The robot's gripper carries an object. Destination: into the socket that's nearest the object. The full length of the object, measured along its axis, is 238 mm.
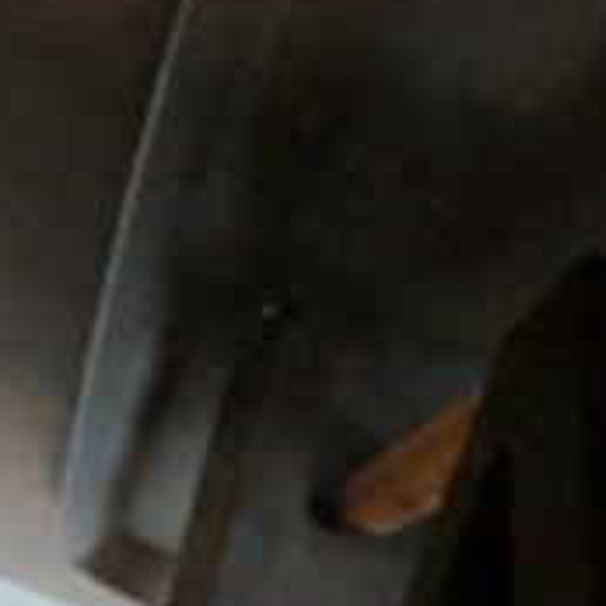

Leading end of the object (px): (369, 504)
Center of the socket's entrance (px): (340, 501)
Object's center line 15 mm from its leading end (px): (414, 477)
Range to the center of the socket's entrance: 14.1 cm
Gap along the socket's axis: 0.7 mm
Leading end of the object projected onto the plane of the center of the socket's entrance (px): (367, 505)
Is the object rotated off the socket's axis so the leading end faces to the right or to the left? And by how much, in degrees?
0°
